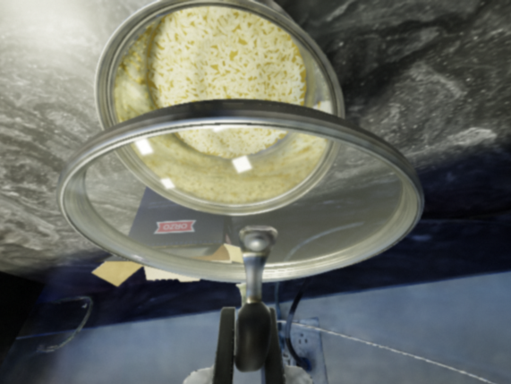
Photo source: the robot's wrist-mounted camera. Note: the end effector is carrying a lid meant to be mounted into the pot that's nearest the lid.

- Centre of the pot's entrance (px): (228, 148)
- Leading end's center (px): (249, 223)
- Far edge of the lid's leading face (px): (242, 262)
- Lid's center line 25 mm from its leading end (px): (248, 266)
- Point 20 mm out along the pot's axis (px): (226, 165)
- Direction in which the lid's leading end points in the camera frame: [-0.01, -0.88, 0.47]
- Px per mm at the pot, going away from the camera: 1.1
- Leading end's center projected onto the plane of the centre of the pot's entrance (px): (250, 147)
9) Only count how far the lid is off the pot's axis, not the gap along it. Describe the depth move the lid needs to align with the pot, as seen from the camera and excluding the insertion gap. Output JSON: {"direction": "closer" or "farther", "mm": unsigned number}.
{"direction": "farther", "mm": 3.2}
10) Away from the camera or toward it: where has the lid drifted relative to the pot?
Toward it
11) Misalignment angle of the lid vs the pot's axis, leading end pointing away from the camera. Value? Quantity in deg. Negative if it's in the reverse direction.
-8
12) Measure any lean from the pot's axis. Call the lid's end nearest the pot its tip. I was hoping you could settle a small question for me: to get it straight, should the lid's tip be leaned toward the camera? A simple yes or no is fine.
No
